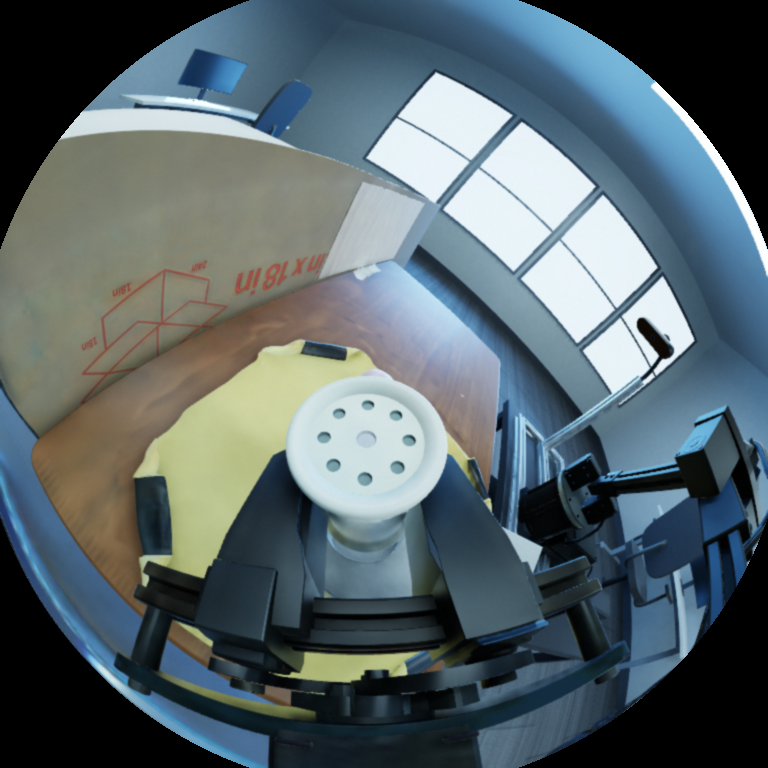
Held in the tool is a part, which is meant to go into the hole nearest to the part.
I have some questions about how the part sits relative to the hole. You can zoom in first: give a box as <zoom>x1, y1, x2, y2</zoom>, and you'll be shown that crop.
<zoom>270, 380, 500, 610</zoom>
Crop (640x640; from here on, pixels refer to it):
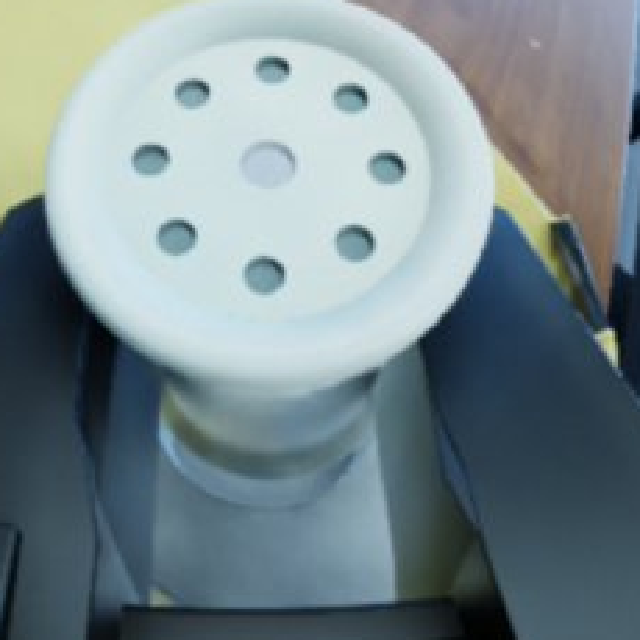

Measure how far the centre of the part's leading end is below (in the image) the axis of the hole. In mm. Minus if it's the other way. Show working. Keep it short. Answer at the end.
Leading end at (270, 360), hole at (266, 396)
Gap along the axis ≈ 22.6 mm
Pushed straight in, it lands at (267, 395)
Its miss has a component of 1.7 px toward the top of the picture
Scale that way ≈ 6.45 px/mm
Offset = 1.7 / 6.45 = 0.3 mm
Answer: -0.3

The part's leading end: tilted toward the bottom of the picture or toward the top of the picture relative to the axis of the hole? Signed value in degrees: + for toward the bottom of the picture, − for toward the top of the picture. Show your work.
Leading end at (270, 360)
30 mm back along its center line: (269, 268)
If it were straight, that would be at (276, 280)
The difference has a component of 11.7 px toward the top of the picture
At about 10.77 px/mm, that's 11.7 / 10.77 = 1.1 mm
Its tail end leans asin(1.1 / 30) = 2° that way, so its leading end points toward the bottom of the picture
Answer: 2

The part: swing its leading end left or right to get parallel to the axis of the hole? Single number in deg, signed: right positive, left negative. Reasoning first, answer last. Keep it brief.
Leading end at (270, 360)
30 mm back along its center line: (269, 268)
If it were straight, that would be at (276, 280)
The difference has a component of 8.0 px left
At about 11.66 px/mm, that's 8.0 / 11.66 = 0.7 mm
Its tail end leans asin(0.7 / 30) = 1° that way, so its leading end points right
Answer: -1
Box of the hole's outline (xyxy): [152, 292, 379, 506]
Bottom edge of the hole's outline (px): (263, 507)
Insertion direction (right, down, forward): [-0.07, 0.63, 0.77]
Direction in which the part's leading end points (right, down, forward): [-0.05, 0.66, 0.75]
